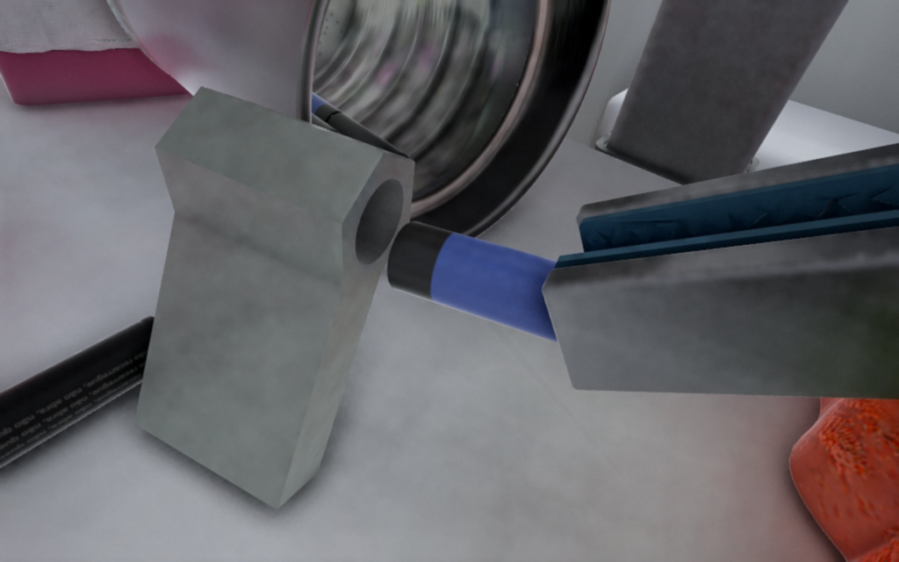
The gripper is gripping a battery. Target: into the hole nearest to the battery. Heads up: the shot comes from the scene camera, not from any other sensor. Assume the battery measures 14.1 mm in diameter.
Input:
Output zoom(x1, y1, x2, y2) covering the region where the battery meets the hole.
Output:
zoom(310, 40, 620, 350)
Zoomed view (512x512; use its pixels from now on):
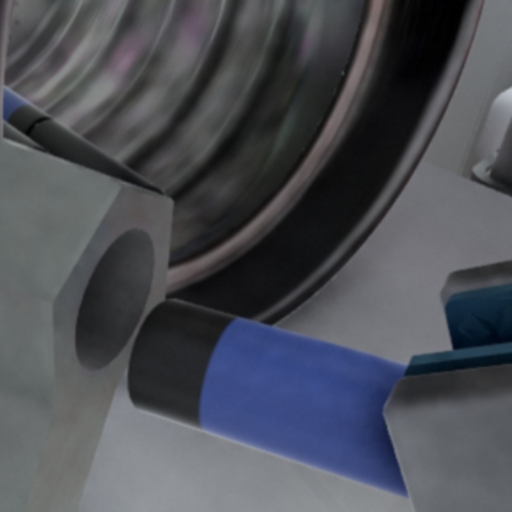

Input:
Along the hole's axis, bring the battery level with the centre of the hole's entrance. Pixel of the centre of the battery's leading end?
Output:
(116, 339)

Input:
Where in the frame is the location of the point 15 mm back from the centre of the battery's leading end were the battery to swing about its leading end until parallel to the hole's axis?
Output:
(255, 397)

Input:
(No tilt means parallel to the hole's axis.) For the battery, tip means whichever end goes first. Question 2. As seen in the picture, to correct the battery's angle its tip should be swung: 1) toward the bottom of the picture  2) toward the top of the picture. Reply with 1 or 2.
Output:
2

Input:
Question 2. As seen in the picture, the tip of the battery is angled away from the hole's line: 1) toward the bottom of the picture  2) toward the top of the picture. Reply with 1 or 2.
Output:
1

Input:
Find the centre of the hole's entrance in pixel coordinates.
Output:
(117, 300)

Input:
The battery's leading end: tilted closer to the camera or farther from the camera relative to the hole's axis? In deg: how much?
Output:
3 degrees farther

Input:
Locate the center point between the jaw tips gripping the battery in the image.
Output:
(448, 410)

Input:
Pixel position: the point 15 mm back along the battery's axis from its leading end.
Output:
(258, 386)

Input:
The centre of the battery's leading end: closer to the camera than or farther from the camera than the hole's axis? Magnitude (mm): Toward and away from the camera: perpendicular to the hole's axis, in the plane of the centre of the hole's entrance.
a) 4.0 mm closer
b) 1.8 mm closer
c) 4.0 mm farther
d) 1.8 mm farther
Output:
c

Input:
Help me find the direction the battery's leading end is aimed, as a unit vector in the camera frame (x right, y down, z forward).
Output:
[-0.91, -0.29, 0.28]

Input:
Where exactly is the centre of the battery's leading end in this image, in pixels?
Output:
(144, 351)

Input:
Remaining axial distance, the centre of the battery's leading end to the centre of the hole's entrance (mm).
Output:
4.0 mm

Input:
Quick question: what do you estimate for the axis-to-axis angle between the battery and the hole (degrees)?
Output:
6
